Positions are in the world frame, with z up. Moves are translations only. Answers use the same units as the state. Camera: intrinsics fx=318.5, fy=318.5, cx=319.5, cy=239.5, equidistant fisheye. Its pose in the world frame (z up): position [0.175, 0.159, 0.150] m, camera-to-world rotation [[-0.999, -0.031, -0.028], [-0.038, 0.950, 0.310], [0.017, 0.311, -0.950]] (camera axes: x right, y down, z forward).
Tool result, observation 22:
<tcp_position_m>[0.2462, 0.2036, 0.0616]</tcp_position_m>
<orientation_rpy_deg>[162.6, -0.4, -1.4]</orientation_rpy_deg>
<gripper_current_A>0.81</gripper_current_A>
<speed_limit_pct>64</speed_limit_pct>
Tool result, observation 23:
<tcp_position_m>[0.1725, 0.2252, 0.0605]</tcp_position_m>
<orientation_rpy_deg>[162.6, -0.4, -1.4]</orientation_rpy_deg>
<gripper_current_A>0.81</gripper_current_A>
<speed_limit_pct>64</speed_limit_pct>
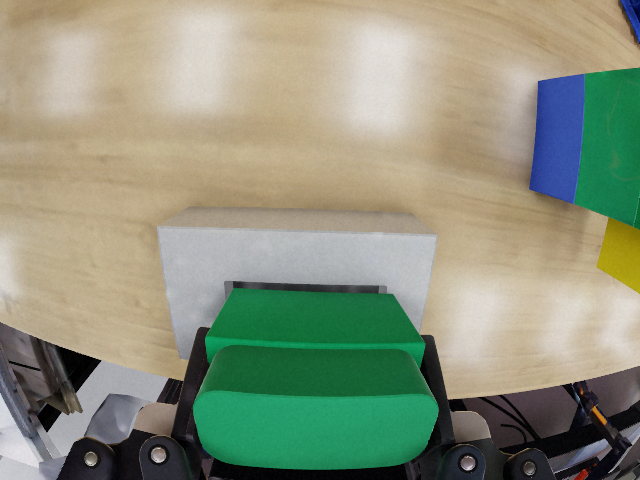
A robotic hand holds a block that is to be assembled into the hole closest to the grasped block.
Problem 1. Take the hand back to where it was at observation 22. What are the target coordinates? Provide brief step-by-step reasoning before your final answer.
Now at [0.1725, 0.2252, 0.0605]
Move by [0.0737, -0.0216, 0.0011]
x: 0.1725 + 0.0737 = 0.2462
y: 0.2252 - 0.0216 = 0.2036
z: 0.0605 + 0.0011 = 0.0616
=> [0.2462, 0.2036, 0.0616]
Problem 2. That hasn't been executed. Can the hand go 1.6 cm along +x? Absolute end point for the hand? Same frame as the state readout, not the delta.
[0.1885, 0.2252, 0.0605]
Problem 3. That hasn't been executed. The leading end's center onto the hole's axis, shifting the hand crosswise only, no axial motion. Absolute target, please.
[0.1757, 0.2262, 0.0605]
